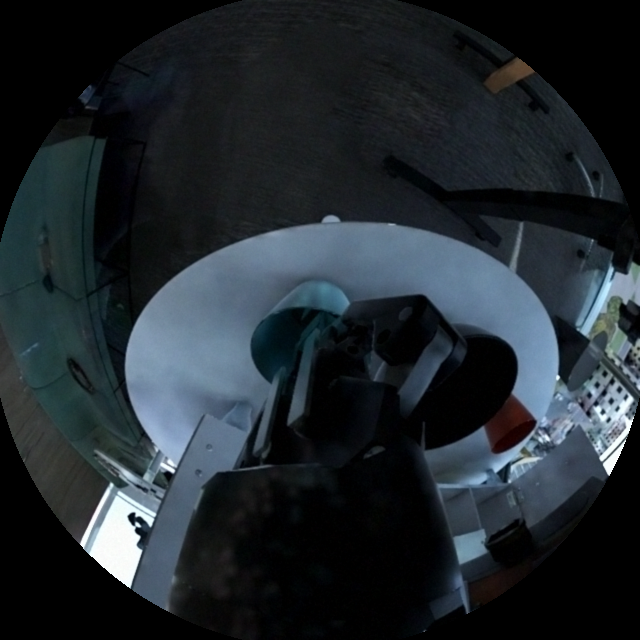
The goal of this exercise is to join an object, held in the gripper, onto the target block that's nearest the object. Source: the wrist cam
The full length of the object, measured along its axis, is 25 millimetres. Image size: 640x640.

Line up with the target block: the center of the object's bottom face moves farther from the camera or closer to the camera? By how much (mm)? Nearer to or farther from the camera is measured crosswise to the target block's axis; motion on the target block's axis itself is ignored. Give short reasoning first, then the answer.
Leading end at [323, 331], target block at [320, 320]
Gap along the axis ≈ 17.4 mm
Pushed straight on, it lands at [324, 321]
Its miss has a component of 0.5 px farther from the camera
Scale that way ≈ 1.03 px/mm
Offset = 0.5 / 1.03 = 0.5 mm
So: Closer, 0.5 mm
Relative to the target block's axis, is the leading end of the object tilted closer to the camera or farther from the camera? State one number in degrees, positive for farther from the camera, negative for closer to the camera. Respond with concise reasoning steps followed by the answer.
Leading end at [323, 331]
10 mm back along its center line: [323, 337]
If it were straight, that would be at [322, 338]
The difference has a component of 1.1 px closer to the camera
At about 1.12 px/mm, that's 1.1 / 1.12 = 1.0 mm
Its tail end leans asin(1.0 / 10) = 6° that way, so its leading end points farther from the camera
So: 6
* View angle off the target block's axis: 28°
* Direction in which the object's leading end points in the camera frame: [0.06, -0.37, 0.93]
